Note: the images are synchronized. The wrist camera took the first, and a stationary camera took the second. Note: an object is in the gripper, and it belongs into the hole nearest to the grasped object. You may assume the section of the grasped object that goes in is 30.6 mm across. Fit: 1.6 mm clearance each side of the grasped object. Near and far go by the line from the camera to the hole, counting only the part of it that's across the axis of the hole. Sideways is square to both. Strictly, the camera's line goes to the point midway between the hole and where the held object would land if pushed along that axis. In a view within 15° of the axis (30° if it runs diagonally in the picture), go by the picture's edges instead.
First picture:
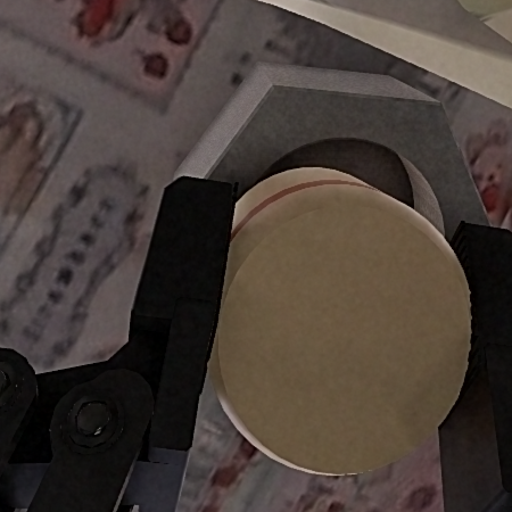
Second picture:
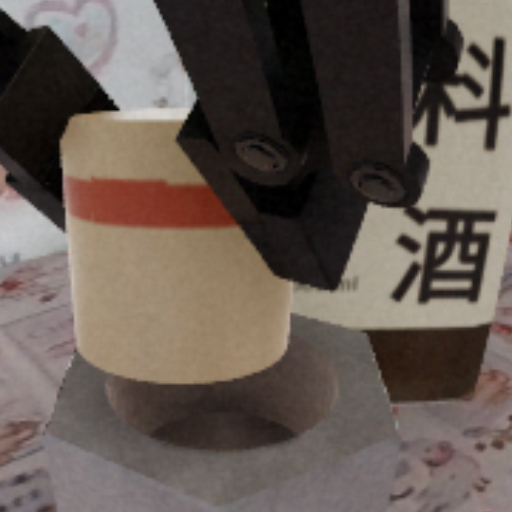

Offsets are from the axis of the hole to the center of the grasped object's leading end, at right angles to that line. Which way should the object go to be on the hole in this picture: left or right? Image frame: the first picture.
right

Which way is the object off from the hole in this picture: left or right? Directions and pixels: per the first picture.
left

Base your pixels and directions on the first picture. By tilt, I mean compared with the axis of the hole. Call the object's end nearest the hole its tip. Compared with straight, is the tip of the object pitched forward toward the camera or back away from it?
The tip is pitched back away from the camera.

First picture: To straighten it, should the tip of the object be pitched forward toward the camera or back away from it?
The tip should be pitched forward toward the camera.
